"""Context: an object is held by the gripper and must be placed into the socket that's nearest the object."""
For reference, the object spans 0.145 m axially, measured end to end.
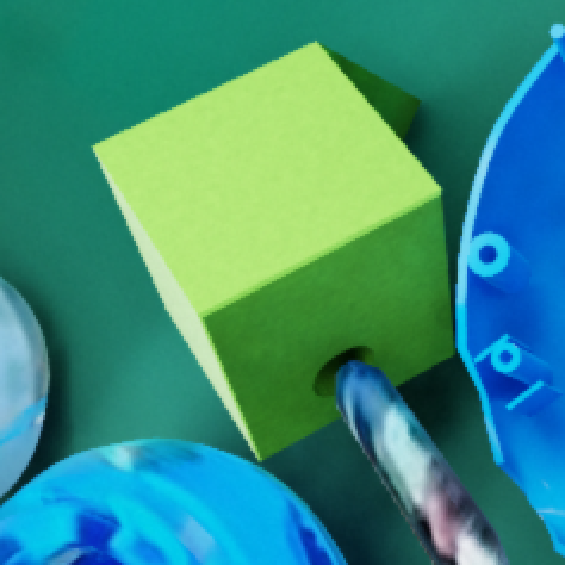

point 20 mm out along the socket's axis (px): (391, 439)
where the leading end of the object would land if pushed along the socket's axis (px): (341, 361)
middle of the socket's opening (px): (343, 371)
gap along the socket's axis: 2.6 mm
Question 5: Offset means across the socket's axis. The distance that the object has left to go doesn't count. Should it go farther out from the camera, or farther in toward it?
Farther out from the camera, 3.8 mm.
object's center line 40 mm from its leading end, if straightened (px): (448, 515)
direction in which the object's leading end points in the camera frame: [-0.47, -0.68, 0.56]
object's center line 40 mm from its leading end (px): (440, 509)
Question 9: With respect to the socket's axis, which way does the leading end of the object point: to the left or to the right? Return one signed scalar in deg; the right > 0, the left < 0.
1
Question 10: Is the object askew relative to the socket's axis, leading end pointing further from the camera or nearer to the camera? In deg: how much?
further, 6°
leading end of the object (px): (347, 370)
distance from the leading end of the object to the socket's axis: 3.9 mm
